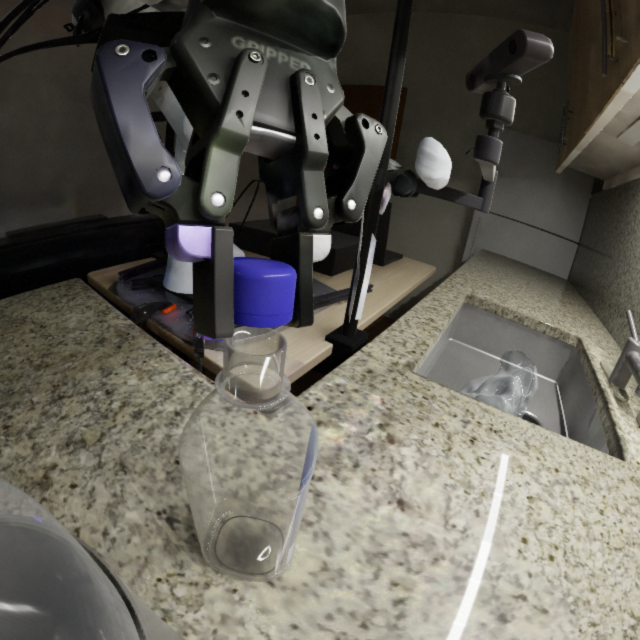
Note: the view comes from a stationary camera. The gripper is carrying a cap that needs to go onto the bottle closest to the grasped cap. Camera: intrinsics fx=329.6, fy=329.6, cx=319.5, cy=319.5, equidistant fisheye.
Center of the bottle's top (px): (255, 340)
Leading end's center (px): (253, 313)
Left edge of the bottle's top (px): (223, 337)
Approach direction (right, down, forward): [-0.15, 0.89, 0.42]
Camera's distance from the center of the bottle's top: 13.0 cm
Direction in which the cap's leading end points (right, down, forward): [-0.16, 0.94, 0.31]
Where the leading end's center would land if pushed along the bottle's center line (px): (251, 338)
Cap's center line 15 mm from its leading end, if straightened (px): (256, 276)

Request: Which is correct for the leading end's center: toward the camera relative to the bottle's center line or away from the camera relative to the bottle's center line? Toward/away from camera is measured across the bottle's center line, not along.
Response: Away

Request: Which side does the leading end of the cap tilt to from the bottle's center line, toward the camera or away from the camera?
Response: Toward

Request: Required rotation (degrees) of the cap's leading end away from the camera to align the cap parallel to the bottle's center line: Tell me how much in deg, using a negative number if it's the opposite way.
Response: +7
